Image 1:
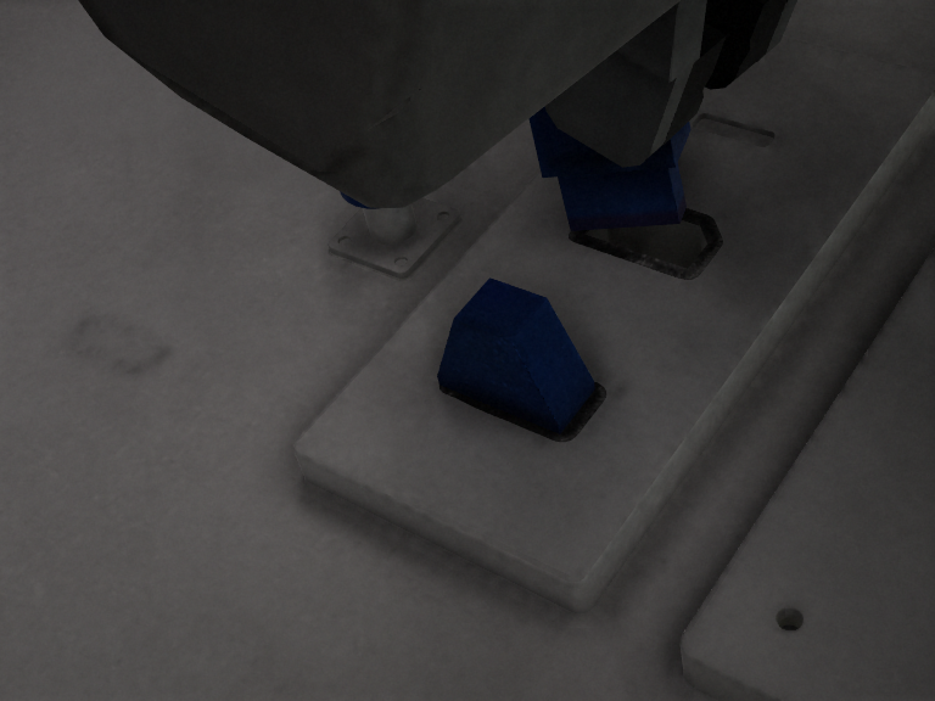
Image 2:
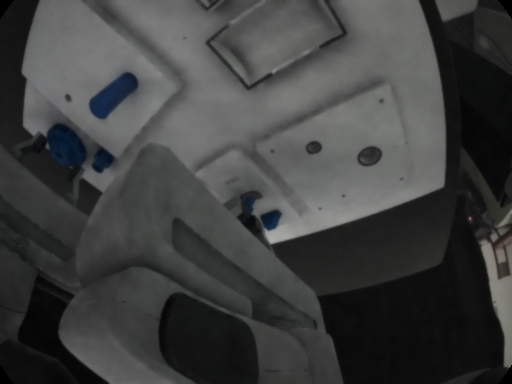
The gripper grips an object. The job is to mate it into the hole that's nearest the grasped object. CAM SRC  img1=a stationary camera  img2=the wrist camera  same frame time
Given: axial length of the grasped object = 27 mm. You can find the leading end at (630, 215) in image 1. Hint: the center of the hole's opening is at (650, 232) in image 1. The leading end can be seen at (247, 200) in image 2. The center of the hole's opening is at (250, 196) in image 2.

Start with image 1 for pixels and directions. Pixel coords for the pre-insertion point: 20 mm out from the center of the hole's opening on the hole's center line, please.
(640, 133)

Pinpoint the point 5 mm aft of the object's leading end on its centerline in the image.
(624, 187)

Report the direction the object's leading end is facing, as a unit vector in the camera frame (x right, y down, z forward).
[0.24, 0.82, 0.53]

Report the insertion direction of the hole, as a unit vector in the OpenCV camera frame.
[0.17, 0.68, 0.72]

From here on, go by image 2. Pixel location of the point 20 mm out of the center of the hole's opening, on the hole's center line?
(248, 213)

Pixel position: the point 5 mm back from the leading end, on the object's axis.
(246, 204)

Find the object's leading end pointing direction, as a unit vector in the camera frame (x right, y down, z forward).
[0.33, -0.73, 0.60]

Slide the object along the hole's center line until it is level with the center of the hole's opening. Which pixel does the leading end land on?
(248, 198)

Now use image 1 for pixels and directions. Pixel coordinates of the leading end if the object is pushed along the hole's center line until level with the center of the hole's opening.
(631, 227)

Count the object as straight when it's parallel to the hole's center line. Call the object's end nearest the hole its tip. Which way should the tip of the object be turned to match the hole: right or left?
Left

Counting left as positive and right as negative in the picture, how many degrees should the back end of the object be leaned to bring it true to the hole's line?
-4.5°

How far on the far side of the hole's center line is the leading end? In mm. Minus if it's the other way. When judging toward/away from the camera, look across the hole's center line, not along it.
1.6

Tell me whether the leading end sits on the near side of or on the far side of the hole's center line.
Far side

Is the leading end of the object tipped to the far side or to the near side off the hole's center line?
Near side

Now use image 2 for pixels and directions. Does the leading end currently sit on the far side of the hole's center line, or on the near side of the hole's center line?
Far side
